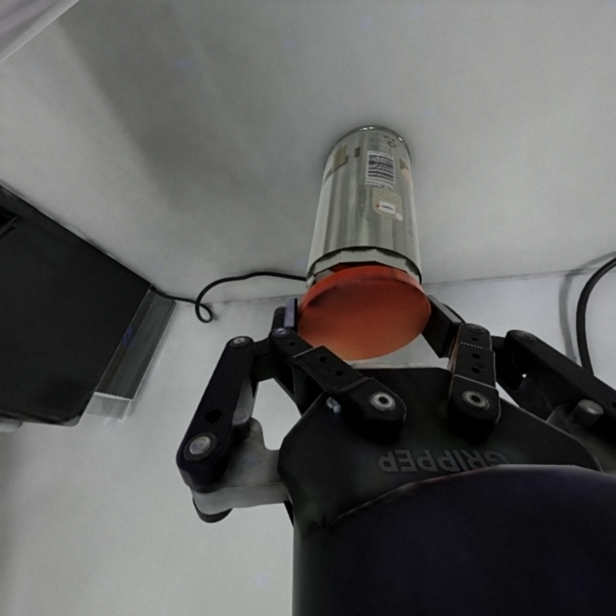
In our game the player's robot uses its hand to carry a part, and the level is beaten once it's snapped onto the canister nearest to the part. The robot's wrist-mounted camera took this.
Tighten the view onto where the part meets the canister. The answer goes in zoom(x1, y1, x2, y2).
zoom(290, 210, 480, 400)
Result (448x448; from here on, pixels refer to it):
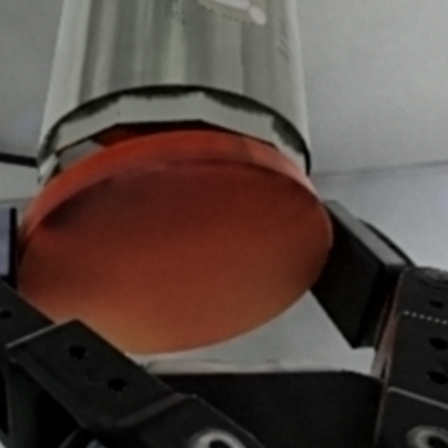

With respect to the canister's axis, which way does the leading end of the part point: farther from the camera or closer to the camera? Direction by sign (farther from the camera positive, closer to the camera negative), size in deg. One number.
11

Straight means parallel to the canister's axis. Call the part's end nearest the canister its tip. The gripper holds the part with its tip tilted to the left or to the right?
The tip is tilted to the left.

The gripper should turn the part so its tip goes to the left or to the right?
So the tip goes to the right.

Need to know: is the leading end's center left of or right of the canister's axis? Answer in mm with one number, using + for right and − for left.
-0.3
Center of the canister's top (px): (165, 202)
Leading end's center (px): (162, 245)
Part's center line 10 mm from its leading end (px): (169, 276)
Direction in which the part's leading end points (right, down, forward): [-0.03, -0.75, 0.66]
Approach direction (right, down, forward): [0.14, -0.87, 0.48]
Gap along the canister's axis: 13.6 mm
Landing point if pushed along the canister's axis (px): (164, 201)
